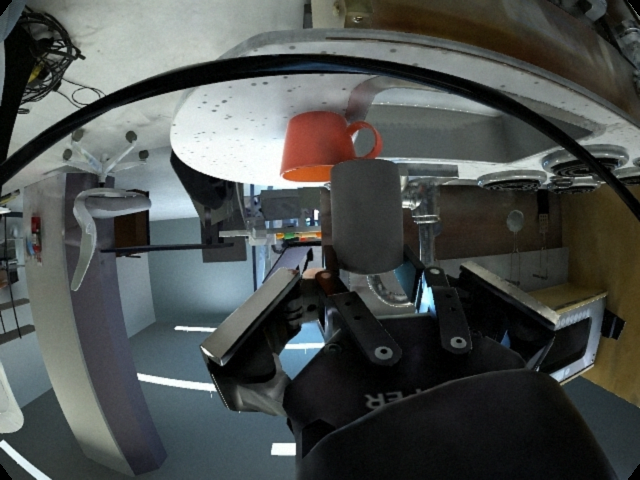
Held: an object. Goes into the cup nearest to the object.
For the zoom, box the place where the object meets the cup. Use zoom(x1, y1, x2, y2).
zoom(210, 0, 510, 300)
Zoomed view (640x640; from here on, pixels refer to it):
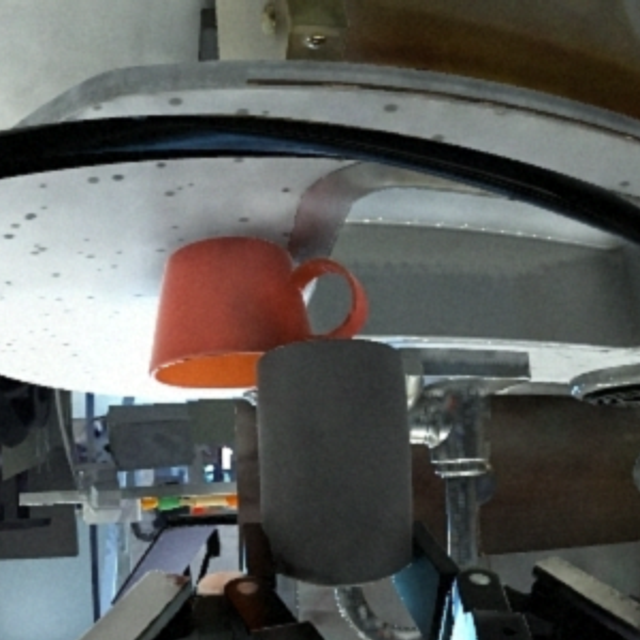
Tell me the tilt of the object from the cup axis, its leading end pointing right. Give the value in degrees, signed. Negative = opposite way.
+1
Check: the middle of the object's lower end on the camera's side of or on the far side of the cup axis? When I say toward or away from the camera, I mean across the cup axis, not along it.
Camera's side
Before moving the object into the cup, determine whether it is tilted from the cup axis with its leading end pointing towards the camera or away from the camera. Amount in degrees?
Away, 3°
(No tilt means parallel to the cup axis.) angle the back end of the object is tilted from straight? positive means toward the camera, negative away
+3°
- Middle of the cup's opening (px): [234, 374]
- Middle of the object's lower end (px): [329, 360]
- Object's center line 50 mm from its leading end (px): [338, 534]
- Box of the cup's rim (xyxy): [155, 355, 314, 389]
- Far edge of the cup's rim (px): [240, 388]
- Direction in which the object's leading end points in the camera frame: [-0.03, -1.00, 0.03]
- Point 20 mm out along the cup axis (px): [237, 432]
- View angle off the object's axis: 74°
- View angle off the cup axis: 78°
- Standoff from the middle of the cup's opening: 3 mm
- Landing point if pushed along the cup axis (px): [328, 349]
